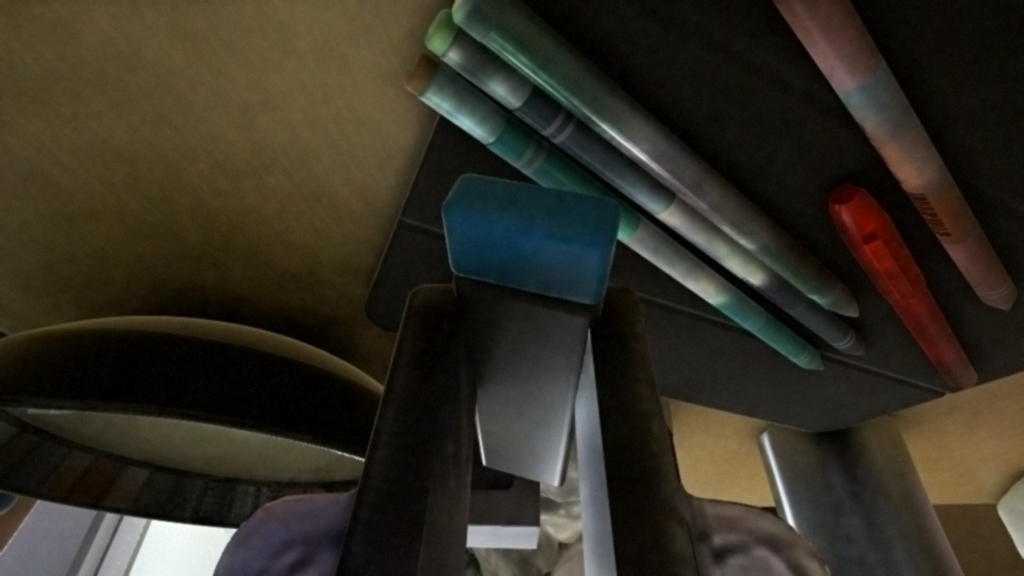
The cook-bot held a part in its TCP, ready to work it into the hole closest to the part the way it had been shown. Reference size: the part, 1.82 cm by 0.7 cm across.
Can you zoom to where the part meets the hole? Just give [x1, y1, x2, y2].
[350, 236, 690, 576]
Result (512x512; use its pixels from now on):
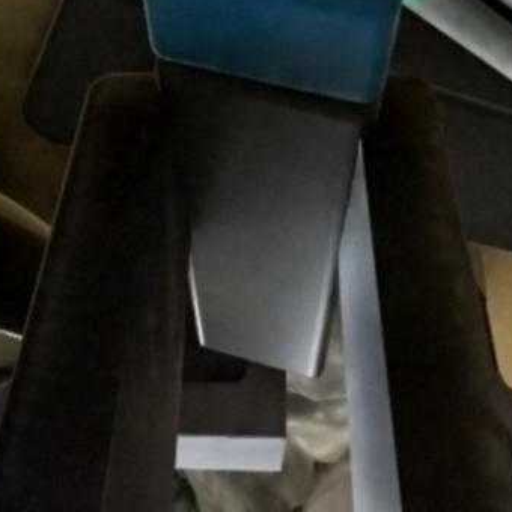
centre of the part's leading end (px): [263, 341]
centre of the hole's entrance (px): [180, 344]
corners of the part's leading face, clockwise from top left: [211, 301], [331, 335], [320, 384], [195, 346]
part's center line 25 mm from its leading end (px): [265, 261]
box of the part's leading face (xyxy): [195, 301, 331, 384]
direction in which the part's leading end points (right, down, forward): [0.01, 0.65, 0.76]
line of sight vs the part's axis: 20°
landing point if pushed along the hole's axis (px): [263, 381]
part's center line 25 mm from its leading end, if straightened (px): [264, 279]
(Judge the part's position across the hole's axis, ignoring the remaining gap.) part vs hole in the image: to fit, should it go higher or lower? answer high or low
high
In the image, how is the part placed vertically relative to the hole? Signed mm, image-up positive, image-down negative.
-6.3 mm
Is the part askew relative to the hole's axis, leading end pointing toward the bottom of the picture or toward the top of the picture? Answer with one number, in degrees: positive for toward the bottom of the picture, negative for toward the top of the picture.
5
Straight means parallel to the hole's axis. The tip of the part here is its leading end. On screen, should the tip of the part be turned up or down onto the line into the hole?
up
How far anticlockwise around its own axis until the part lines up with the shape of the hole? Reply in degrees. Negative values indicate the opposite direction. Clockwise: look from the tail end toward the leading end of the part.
15
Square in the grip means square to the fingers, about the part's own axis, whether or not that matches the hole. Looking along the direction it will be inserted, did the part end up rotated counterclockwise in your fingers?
No
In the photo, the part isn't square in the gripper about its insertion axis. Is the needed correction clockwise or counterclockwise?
Counterclockwise
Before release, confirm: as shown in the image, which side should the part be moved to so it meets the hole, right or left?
Left
